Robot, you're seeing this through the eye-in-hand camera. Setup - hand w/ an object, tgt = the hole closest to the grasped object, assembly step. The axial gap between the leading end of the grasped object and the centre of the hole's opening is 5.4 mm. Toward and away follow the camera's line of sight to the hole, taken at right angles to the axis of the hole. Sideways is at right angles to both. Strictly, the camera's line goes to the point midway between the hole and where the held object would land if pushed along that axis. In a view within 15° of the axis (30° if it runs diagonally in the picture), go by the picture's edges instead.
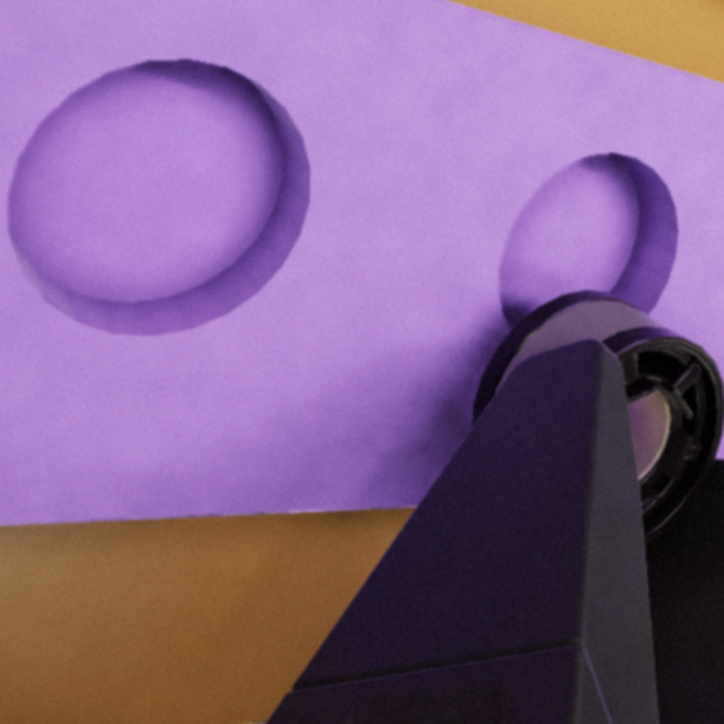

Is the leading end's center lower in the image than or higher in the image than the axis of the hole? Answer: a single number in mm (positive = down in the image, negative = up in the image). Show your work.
Leading end at (566, 392), hole at (593, 258)
Gap along the axis ≈ 5.4 mm
Pushed straight in, it lands at (542, 373)
Its miss has a component of 122.9 px down in the image
Scale that way ≈ 8.23 px/mm
Offset = 122.9 / 8.23 = 14.9 mm
Answer: 14.9

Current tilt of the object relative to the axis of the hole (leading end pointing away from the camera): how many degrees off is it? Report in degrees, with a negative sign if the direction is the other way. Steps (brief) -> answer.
If it were straight, the object would be seen about 44° from end-on
It's seen about 45° from end-on
Its tail end leans 45 - 44 = 1° away from the camera, so its leading end points toward the camera
Answer: -1

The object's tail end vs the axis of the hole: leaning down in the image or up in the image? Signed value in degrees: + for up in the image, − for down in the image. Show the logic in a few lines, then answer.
Leading end at (566, 392)
10 mm back along its center line: (617, 432)
If it were straight, that would be at (615, 433)
The difference has a component of 1.5 px up in the image
At about 9.27 px/mm, that's 1.5 / 9.27 = 0.2 mm
Its tail end leans asin(0.2 / 10) = 1° that way, so its leading end points down in the image
Answer: 1

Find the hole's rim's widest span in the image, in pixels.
220

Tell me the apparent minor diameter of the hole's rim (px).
164
